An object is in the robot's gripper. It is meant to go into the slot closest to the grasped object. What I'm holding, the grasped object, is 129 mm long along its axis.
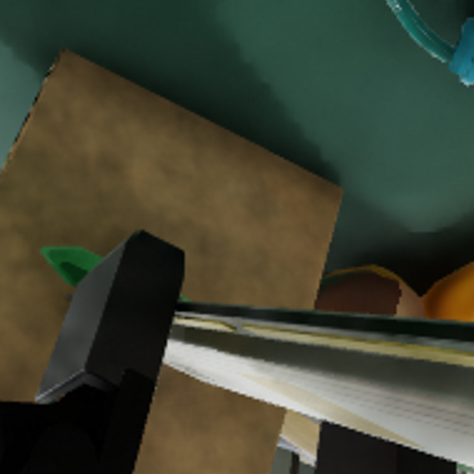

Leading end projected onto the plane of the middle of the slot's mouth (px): (134,333)
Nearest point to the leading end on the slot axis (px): (126,286)

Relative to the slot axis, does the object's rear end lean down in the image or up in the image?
Down

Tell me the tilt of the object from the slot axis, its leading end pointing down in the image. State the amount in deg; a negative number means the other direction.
-8.3

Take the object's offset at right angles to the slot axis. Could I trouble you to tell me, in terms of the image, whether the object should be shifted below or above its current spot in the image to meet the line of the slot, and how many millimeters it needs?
Above, 9 mm

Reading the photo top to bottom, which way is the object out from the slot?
Toward the bottom
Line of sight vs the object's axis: 16.8°
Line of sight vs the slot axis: 20.1°
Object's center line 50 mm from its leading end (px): (246,354)
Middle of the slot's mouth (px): (122,288)
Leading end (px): (138,331)

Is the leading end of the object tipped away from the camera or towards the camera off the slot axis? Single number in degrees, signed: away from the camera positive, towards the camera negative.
6.1

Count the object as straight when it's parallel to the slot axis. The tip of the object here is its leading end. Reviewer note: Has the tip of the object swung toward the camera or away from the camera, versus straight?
The tip has swung 6.1° away from the camera.
